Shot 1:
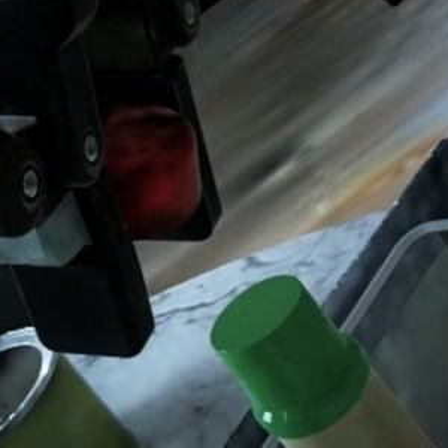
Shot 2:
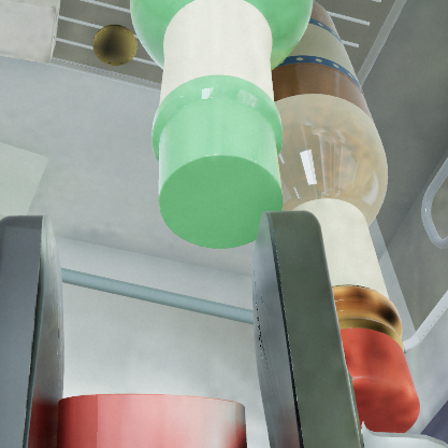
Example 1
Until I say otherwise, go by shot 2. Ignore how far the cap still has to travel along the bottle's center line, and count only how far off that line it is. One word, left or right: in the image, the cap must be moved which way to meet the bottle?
right
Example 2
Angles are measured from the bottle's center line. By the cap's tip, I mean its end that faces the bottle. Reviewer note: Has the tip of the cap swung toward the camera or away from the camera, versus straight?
The tip has swung 29° toward the camera.
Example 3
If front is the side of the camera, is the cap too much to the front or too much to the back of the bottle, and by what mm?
Too much to the back, 2 mm.
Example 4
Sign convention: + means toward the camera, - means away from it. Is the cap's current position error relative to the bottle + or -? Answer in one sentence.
The error is -.
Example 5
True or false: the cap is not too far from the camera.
False
